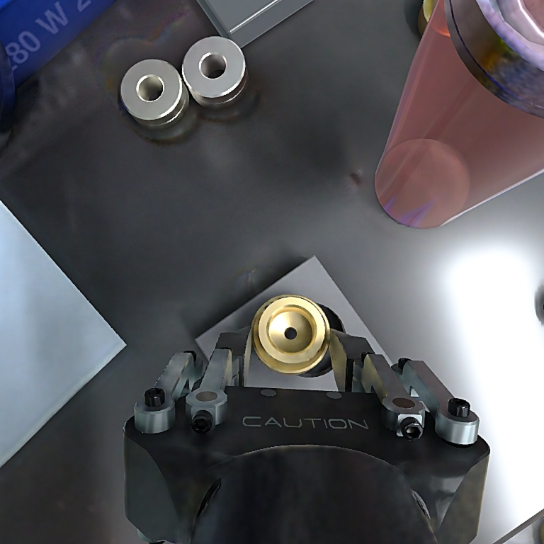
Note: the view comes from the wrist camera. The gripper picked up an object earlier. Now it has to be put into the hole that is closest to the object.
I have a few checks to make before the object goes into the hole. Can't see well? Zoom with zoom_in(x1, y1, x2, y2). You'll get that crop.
zoom_in(180, 230, 380, 430)
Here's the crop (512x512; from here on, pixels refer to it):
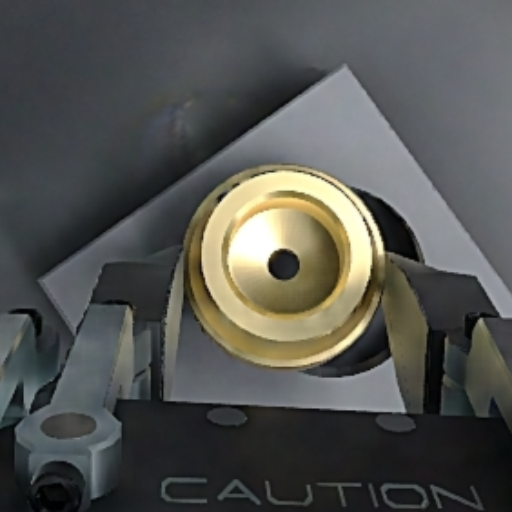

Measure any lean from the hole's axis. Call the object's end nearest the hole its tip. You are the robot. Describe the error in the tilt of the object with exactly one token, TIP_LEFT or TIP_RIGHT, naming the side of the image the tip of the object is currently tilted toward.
TIP_LEFT

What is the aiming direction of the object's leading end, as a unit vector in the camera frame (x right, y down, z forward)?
[0.00, 0.27, 0.96]

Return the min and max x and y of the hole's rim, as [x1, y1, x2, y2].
[234, 184, 426, 377]

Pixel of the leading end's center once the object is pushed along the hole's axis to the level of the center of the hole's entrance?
[282, 270]

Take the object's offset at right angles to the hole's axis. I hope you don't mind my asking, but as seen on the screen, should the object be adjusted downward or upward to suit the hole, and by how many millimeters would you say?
Downward, 2.0 mm

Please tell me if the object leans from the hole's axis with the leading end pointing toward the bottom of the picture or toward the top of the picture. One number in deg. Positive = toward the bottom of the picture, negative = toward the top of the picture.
11

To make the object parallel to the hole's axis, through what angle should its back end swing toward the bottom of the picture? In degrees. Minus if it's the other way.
11

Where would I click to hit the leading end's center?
[280, 273]

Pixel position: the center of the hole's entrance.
[330, 280]
